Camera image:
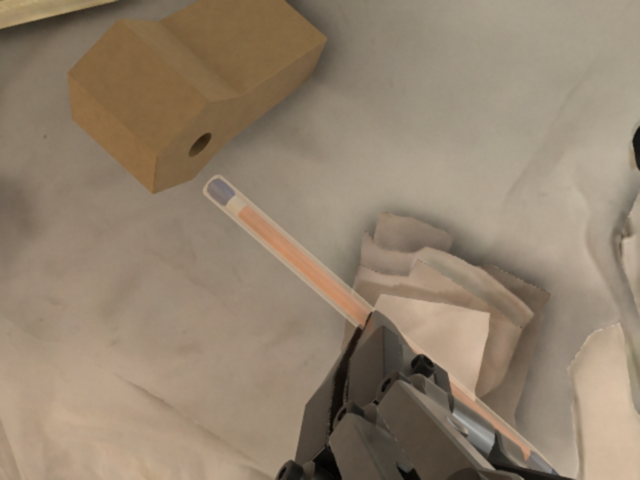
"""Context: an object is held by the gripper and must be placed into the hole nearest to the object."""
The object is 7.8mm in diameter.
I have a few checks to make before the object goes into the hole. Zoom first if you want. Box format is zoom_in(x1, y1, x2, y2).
zoom_in(150, 110, 320, 280)
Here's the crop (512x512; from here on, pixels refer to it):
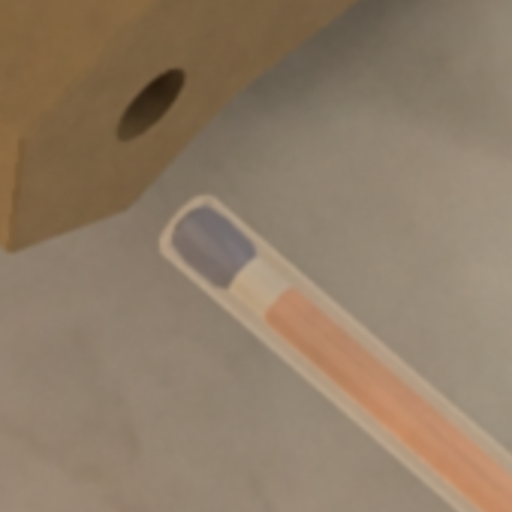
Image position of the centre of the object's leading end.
(182, 220)
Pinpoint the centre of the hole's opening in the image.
(151, 105)
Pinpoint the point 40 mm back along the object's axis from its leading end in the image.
(478, 477)
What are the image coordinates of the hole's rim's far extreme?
(162, 116)
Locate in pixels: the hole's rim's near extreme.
(139, 93)
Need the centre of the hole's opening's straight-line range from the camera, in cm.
18.2 cm
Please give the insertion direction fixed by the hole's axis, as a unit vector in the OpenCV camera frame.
[-0.74, -0.67, 0.07]
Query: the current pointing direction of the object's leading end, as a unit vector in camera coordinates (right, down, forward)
[-0.76, -0.65, 0.06]
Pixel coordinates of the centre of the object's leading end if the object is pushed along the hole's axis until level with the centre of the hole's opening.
(103, 147)
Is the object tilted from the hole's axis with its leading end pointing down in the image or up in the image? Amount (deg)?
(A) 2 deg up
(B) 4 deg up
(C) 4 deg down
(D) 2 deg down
D
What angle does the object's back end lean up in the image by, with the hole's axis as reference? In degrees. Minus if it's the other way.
2
